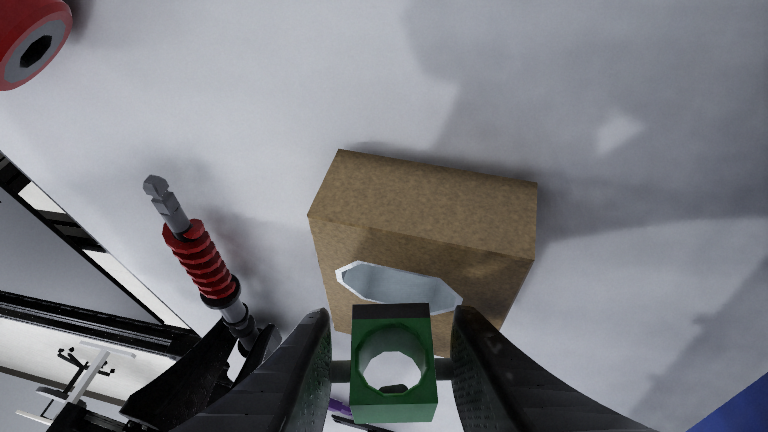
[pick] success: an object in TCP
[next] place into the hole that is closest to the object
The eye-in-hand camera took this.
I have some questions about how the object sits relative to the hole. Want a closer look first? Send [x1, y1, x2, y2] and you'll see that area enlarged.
[280, 172, 540, 432]
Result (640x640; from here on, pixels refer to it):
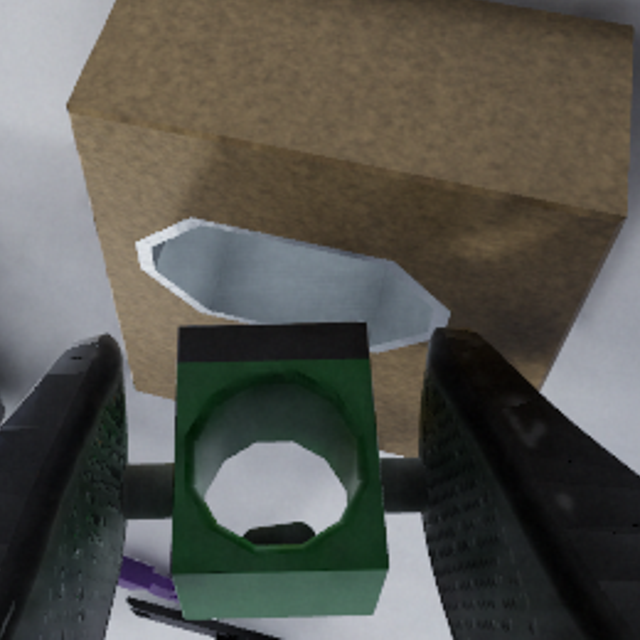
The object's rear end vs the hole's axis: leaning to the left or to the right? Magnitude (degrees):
15° right
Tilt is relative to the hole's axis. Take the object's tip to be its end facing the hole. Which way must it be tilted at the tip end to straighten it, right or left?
right
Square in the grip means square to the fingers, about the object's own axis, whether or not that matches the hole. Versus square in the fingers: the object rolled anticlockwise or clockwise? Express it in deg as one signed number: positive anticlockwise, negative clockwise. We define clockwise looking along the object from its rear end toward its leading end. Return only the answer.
1
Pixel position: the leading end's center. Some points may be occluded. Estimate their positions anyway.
(272, 358)
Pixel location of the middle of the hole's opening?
(288, 289)
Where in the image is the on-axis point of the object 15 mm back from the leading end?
(276, 480)
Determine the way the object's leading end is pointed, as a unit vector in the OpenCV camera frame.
[-0.02, -0.78, 0.62]
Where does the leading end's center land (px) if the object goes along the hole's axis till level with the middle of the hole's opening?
(291, 288)
